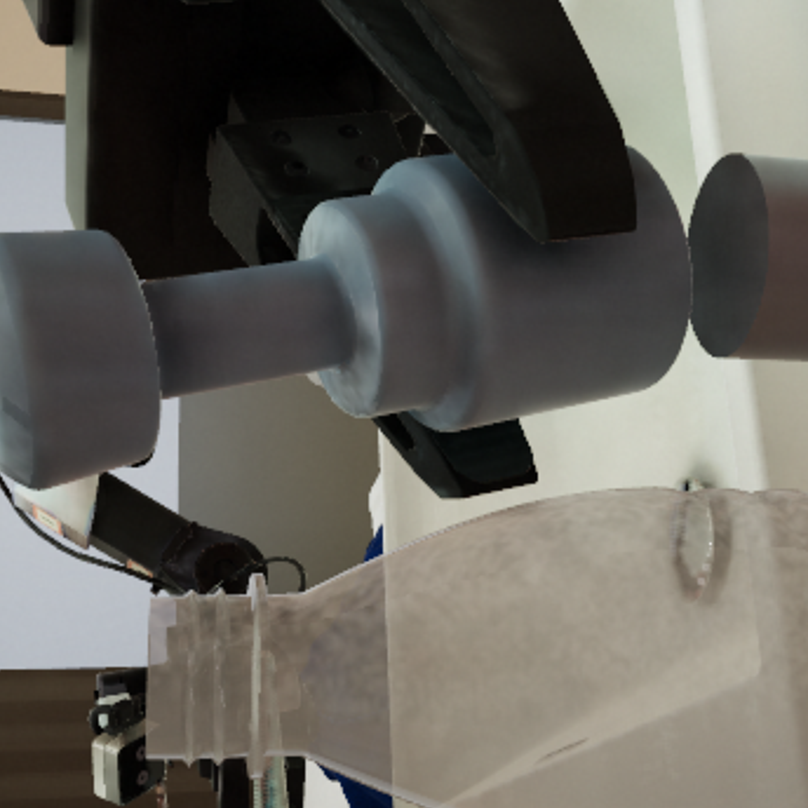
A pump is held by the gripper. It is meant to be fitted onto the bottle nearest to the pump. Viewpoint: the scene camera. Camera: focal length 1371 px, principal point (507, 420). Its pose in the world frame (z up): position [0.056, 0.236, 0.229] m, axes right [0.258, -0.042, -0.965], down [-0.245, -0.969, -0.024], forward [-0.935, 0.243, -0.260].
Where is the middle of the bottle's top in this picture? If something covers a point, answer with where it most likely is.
(723, 256)
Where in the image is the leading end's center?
(617, 266)
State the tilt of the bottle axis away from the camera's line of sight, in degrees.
66°
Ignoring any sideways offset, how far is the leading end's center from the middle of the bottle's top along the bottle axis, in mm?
12 mm
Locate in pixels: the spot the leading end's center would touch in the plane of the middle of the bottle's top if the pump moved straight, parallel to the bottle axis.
(710, 271)
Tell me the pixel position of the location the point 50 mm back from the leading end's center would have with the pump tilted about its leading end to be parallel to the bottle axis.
(175, 242)
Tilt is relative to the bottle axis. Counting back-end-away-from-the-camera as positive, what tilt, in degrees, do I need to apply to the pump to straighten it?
15 degrees
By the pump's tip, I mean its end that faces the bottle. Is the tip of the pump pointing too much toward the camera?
No
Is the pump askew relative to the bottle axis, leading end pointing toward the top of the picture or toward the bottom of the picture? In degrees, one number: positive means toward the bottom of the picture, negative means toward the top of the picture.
-10
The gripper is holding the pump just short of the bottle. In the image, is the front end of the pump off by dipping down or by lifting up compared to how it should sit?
up
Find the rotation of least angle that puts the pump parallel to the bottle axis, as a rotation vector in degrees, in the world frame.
[-15, -10, 0]
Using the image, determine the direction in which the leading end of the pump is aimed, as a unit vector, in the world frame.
[-0.17, 0.26, -0.95]
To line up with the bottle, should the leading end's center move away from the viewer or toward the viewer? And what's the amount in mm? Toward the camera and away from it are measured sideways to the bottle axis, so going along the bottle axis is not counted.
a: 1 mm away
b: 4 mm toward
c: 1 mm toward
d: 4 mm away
b
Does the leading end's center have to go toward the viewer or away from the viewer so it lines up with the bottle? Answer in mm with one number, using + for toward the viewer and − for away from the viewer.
4
